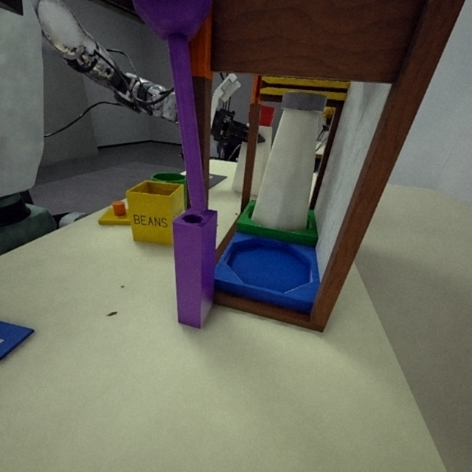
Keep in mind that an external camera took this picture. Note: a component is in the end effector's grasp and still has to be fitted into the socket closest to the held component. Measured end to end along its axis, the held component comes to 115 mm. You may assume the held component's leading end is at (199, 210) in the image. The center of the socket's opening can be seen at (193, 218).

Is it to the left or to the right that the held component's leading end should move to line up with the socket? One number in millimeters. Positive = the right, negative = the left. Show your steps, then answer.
Lower end at (199, 210), socket at (193, 218)
Gap along the axis ≈ 7.3 mm
Pushed straight in, it lands at (199, 220)
Its miss has a component of 5.7 px to the right
Scale that way ≈ 1.58 px/mm
Offset = 5.7 / 1.58 = 3.6 mm
So: -3.6
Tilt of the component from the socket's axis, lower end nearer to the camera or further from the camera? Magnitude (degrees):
4 deg nearer
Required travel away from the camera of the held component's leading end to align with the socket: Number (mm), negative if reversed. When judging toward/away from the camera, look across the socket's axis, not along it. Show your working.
Lower end at (199, 210), socket at (193, 218)
Gap along the axis ≈ 7.3 mm
Pushed straight in, it lands at (199, 220)
Its miss has a component of 1.9 px nearer to the camera
Scale that way ≈ 0.66 px/mm
Offset = 1.9 / 0.66 = 2.9 mm
So: +2.9
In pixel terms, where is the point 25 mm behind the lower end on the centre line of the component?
(193, 168)
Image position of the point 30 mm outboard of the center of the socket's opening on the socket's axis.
(193, 171)
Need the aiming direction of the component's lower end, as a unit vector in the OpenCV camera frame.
[0.05, 0.90, 0.44]
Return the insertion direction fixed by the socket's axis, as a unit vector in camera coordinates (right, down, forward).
[-0.09, 0.87, 0.48]
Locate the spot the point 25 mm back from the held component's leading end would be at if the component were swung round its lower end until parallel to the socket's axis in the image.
(199, 169)
